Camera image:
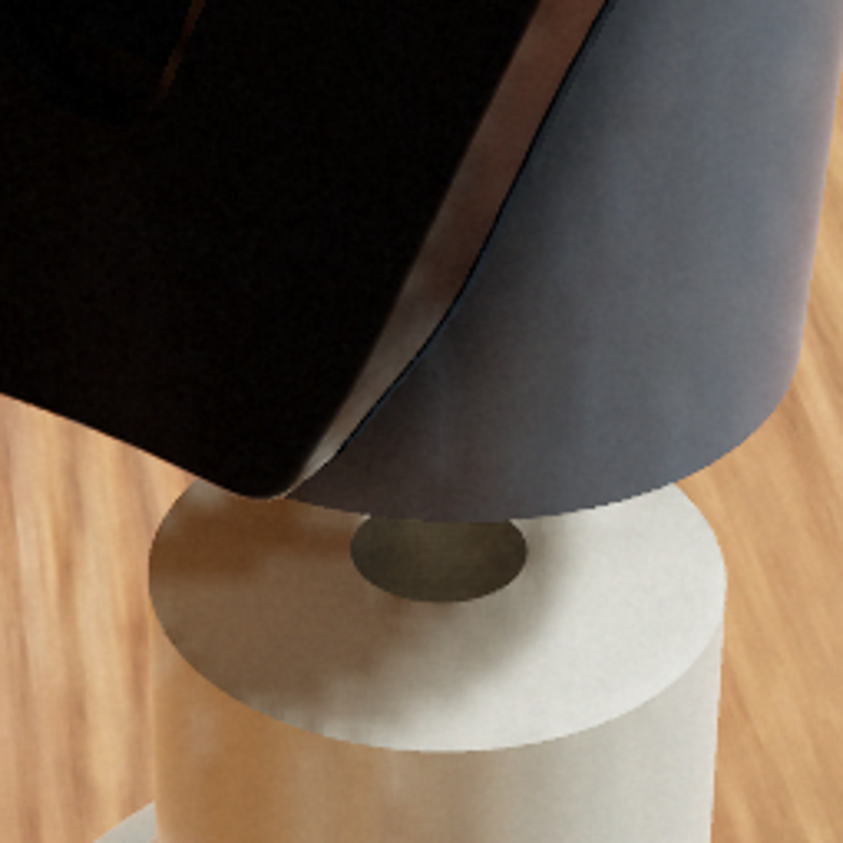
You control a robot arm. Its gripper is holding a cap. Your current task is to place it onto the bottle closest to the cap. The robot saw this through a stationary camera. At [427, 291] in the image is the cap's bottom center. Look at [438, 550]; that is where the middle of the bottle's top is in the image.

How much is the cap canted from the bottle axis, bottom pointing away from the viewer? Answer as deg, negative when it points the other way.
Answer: 1.4
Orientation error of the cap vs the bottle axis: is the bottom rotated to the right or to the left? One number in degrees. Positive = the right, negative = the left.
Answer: -2.7
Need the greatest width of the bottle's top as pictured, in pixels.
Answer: 584 px
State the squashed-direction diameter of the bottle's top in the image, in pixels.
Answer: 346 px
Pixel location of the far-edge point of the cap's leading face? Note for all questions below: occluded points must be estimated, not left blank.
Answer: [431, 97]
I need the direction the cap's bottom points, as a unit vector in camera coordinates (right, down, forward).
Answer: [-0.11, 0.72, 0.68]
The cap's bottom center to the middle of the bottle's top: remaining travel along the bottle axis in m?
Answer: 0.0134 m
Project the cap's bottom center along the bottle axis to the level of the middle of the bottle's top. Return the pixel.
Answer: [425, 546]
